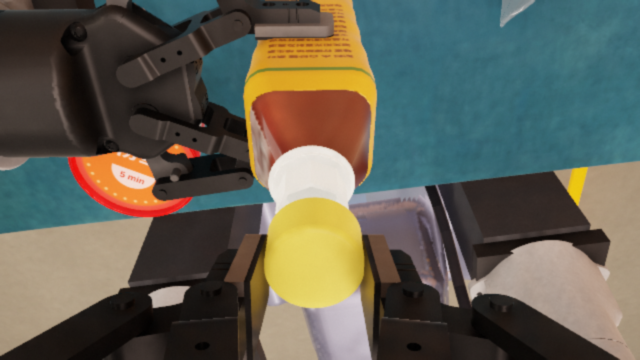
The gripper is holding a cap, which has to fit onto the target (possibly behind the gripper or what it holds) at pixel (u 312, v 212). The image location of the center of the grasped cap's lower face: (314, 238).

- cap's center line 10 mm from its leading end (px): (314, 256)
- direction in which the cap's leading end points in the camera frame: [-0.01, -0.44, 0.90]
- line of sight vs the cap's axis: 33°
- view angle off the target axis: 39°
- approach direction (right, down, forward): [-0.02, -0.58, 0.81]
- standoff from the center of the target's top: 13 mm
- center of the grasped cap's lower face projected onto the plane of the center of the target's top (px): (314, 212)
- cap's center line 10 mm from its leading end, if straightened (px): (314, 260)
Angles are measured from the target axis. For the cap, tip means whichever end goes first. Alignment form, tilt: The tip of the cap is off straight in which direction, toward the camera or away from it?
The tip is off straight by 9° away from the camera.
